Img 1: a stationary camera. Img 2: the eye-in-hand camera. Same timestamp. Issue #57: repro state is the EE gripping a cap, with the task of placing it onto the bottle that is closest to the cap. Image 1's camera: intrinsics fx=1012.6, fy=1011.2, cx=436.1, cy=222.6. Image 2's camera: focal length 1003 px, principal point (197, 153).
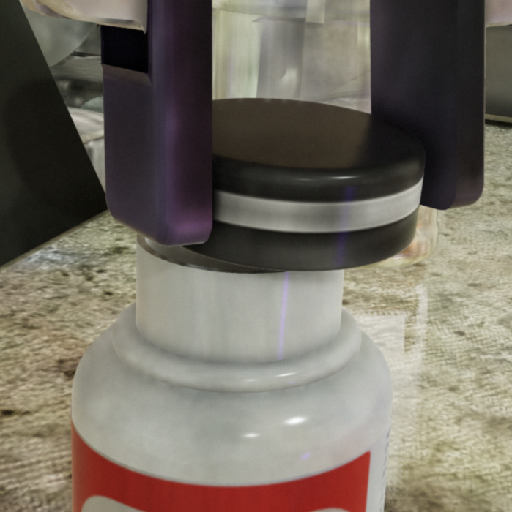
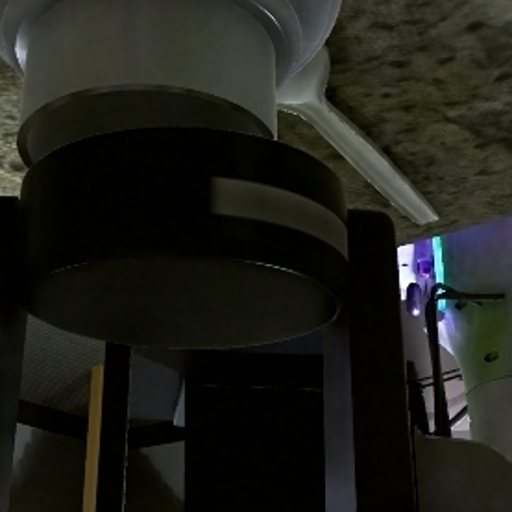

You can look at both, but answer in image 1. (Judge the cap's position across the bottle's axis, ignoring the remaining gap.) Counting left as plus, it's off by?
-6.2 mm
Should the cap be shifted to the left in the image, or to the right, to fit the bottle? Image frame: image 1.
It should be shifted to the left.
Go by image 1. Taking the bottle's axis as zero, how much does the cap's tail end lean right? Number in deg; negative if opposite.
1
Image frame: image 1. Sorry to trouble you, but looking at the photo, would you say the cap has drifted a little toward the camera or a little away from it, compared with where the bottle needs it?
toward
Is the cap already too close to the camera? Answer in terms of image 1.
Yes
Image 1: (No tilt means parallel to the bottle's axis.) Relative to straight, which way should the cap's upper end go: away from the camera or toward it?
Its upper end should go away from the camera.
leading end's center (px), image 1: (285, 220)
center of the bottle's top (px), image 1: (243, 236)
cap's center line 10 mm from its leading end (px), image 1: (290, 157)
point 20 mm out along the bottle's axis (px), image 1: (248, 109)
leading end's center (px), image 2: (183, 197)
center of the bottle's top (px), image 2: (147, 154)
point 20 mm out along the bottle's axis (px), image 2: (140, 310)
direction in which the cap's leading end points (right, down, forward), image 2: [0.02, -0.90, 0.43]
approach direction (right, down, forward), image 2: [0.02, -0.88, 0.48]
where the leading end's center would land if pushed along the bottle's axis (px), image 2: (184, 172)
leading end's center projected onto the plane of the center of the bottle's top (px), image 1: (284, 241)
